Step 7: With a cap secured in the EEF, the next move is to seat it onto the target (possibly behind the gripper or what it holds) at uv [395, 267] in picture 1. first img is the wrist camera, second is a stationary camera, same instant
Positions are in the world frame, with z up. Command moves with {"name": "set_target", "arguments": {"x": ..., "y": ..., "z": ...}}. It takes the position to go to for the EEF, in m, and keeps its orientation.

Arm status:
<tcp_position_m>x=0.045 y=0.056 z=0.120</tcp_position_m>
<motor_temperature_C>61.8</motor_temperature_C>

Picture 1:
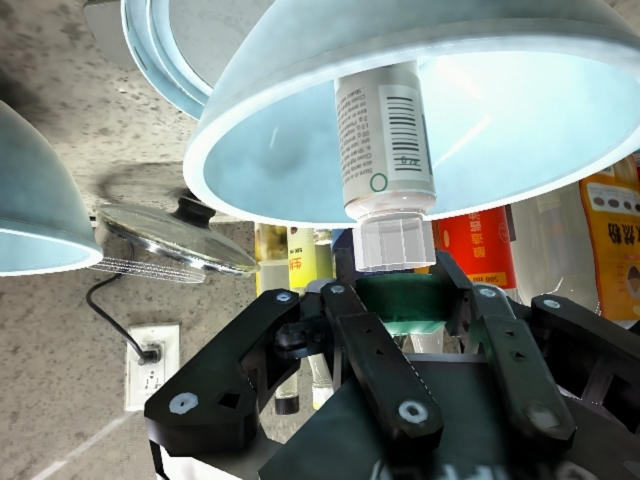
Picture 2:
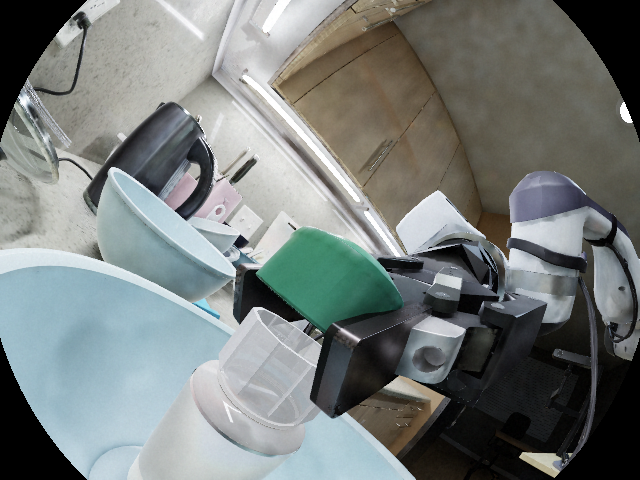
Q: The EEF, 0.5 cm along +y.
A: {"name": "set_target", "arguments": {"x": 0.045, "y": 0.061, "z": 0.120}}

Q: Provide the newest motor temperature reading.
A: 61.8 C
